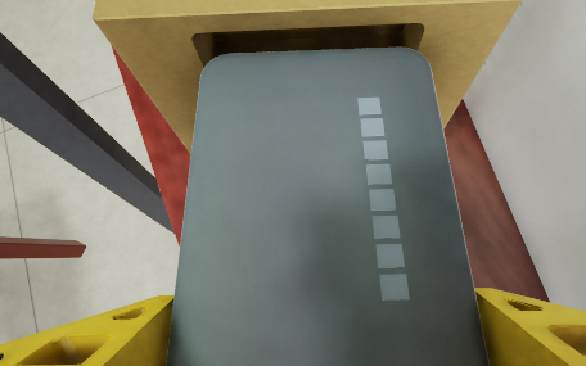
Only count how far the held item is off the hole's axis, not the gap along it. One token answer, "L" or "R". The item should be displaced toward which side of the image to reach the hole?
L

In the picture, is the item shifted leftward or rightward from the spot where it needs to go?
It's shifted rightward.

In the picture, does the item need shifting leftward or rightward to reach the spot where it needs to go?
It needs shifting leftward.

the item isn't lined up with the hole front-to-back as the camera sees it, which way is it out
back, away from the camera

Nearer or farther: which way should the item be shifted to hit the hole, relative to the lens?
Nearer

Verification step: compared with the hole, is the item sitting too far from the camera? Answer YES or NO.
YES
